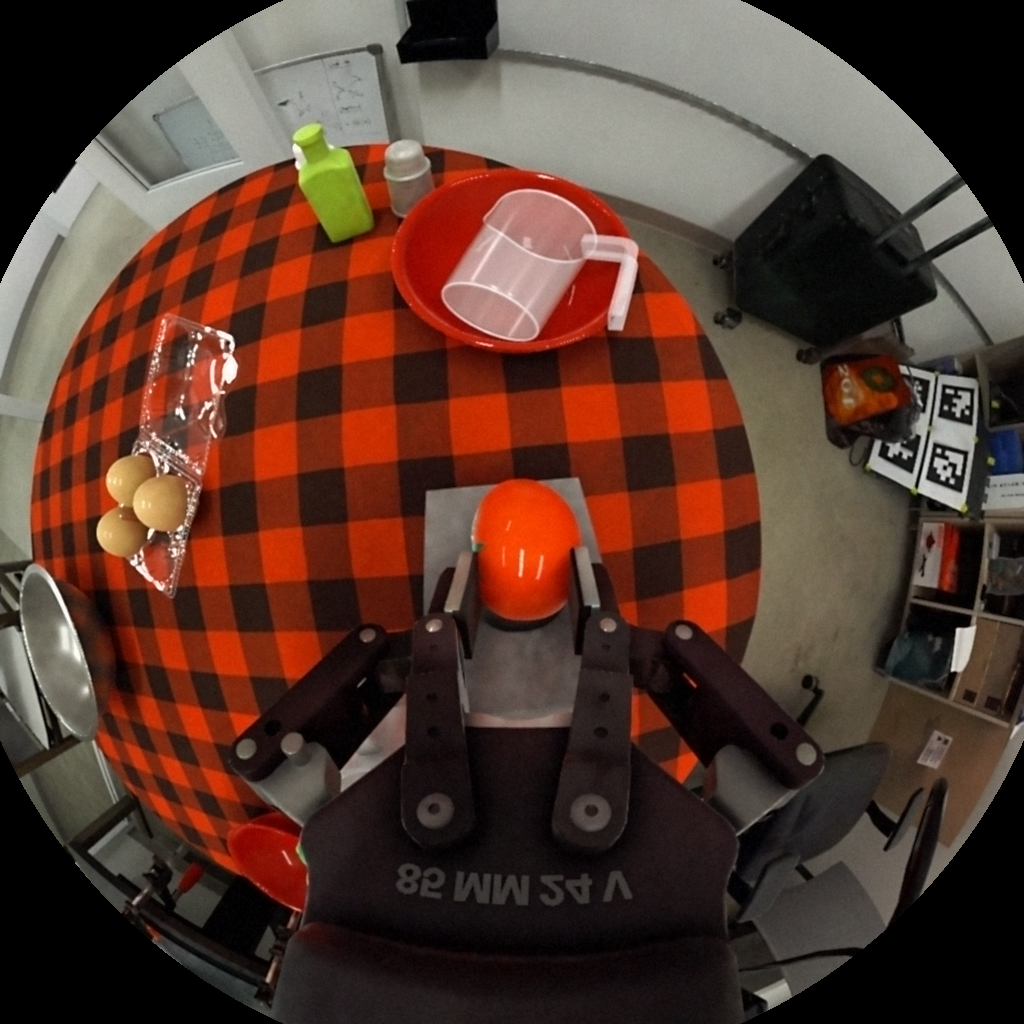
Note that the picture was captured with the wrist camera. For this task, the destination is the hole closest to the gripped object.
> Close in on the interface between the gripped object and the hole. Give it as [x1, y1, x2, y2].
[330, 460, 600, 730]
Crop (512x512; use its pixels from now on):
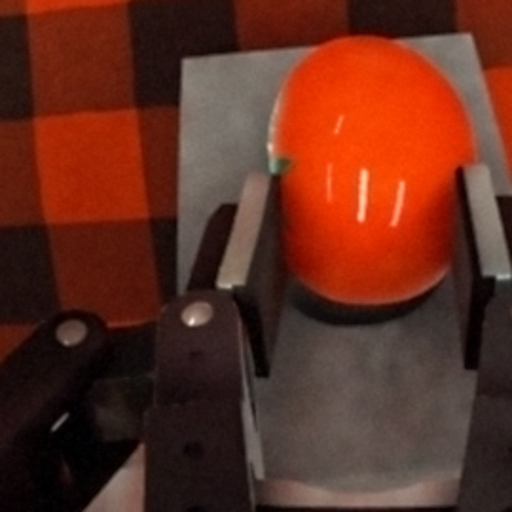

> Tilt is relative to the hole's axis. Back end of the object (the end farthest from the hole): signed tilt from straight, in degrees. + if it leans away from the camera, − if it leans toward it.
-3°

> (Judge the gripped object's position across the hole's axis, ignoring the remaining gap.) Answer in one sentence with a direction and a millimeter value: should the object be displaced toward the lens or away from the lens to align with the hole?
It should be displaced 1.2 mm away from the lens.

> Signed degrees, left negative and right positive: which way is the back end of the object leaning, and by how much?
+7°

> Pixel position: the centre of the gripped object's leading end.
(368, 173)

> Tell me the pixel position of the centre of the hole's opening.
(359, 203)

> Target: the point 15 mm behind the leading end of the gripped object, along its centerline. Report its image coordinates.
(379, 138)

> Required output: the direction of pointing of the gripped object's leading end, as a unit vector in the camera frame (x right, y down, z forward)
[-0.12, 0.55, 0.82]

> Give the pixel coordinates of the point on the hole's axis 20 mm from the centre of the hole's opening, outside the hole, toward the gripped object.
(359, 157)

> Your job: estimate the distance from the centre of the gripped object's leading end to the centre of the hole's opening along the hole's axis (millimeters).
15.6

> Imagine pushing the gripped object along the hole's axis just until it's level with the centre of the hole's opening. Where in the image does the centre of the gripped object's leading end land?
(367, 207)

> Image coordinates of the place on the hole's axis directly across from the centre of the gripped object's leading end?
(359, 168)

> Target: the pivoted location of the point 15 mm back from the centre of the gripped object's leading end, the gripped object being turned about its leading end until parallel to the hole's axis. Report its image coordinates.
(369, 134)

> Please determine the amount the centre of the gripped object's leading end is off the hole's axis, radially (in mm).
2.3
